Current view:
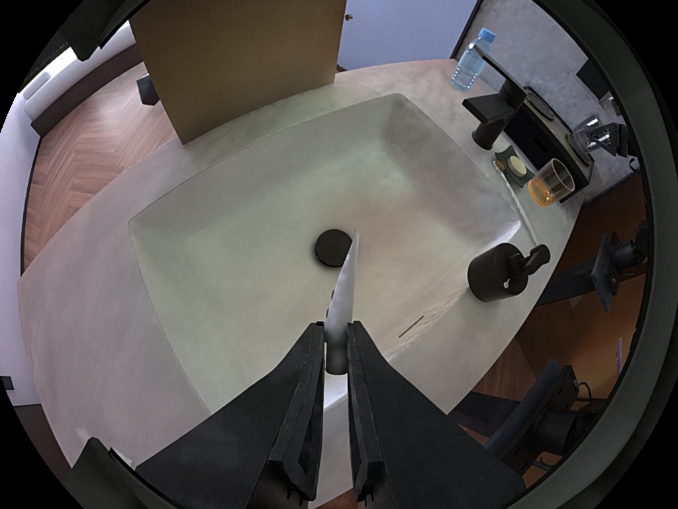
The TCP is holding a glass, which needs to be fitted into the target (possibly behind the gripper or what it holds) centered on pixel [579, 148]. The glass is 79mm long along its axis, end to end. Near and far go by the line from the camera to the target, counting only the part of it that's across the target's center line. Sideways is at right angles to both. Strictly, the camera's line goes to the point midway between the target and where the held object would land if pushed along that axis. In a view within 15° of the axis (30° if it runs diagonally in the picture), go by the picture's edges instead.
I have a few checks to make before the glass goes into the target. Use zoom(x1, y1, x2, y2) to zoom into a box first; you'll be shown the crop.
zoom(520, 90, 620, 190)
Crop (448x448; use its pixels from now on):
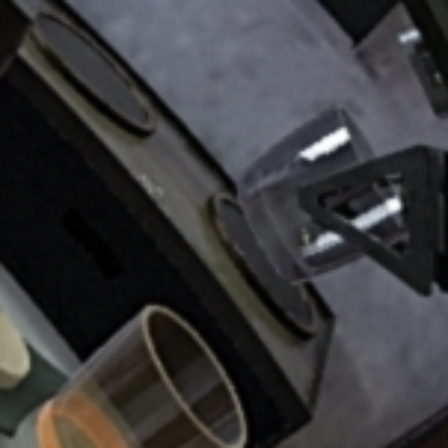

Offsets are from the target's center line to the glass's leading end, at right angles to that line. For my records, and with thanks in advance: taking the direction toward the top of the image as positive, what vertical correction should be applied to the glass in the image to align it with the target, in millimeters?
-12.7 mm

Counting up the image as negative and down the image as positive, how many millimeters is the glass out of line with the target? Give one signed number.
-12.7 mm

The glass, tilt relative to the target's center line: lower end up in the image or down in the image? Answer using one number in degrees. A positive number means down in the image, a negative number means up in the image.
-10

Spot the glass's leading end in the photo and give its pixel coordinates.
(266, 230)

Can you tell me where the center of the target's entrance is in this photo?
(268, 260)

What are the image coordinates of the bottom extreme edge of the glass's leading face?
(294, 284)

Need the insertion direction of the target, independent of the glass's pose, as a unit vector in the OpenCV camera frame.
[-0.12, 0.32, 0.94]

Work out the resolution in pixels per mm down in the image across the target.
1.9

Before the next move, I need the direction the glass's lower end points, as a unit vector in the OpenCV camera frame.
[-0.19, 0.16, 0.97]

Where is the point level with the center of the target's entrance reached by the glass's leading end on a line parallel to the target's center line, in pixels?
(249, 245)

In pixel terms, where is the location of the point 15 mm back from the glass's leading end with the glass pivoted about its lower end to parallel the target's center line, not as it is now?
(283, 214)
